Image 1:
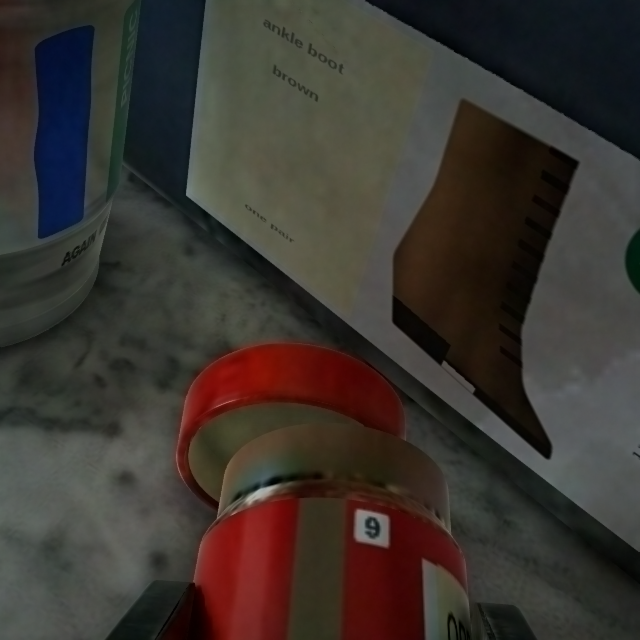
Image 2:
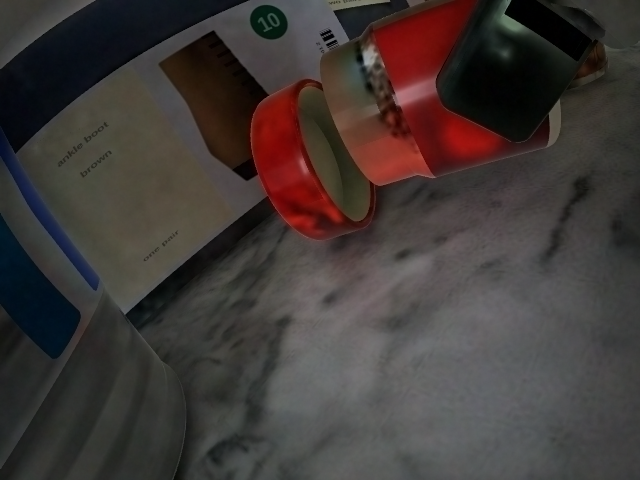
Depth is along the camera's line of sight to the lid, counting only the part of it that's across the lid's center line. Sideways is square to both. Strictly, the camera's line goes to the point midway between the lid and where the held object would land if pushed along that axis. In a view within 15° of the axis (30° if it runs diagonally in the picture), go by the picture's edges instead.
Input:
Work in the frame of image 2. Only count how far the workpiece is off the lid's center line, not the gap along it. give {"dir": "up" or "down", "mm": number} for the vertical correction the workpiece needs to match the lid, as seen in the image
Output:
{"dir": "down", "mm": 6.8}

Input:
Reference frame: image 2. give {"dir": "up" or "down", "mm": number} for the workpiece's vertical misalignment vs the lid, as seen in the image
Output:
{"dir": "up", "mm": 6.8}

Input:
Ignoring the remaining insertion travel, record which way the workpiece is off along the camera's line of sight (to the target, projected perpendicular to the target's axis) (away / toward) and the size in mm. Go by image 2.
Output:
Away, 6.2 mm
